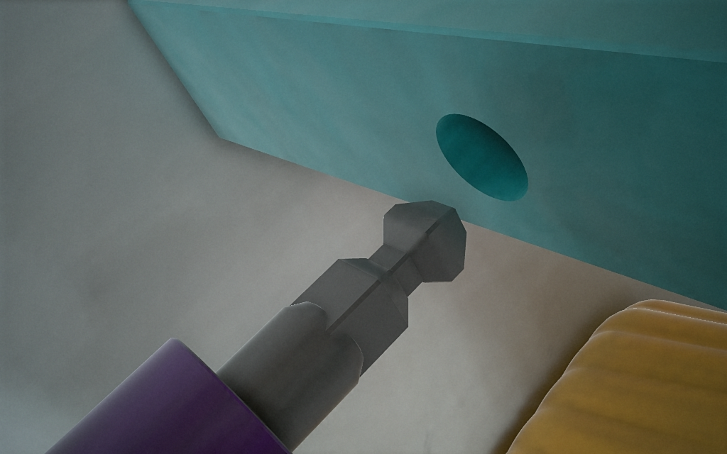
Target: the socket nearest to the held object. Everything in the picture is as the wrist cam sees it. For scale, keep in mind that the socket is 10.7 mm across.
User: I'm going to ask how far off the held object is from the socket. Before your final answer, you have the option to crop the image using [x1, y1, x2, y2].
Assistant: [210, 14, 650, 454]
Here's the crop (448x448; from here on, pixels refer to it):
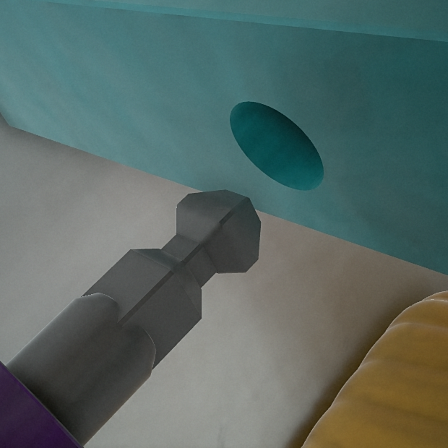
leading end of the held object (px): (244, 204)
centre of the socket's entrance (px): (275, 147)
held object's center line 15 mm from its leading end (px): (128, 321)
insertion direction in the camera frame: [0.66, -0.68, 0.34]

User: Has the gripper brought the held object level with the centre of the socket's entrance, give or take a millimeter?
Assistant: no
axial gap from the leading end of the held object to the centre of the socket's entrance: 6.3 mm
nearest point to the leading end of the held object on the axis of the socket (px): (233, 192)
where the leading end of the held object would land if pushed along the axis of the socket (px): (286, 159)
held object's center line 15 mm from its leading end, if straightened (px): (133, 325)

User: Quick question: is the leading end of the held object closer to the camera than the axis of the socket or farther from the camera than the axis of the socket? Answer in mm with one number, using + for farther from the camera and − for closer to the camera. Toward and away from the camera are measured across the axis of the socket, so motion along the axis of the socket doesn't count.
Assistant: 0.3

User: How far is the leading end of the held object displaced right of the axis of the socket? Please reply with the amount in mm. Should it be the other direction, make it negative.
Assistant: 1.5

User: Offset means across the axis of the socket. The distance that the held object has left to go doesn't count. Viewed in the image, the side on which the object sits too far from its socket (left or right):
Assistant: Right

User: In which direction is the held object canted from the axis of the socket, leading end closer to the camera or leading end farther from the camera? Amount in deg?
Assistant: 1° closer
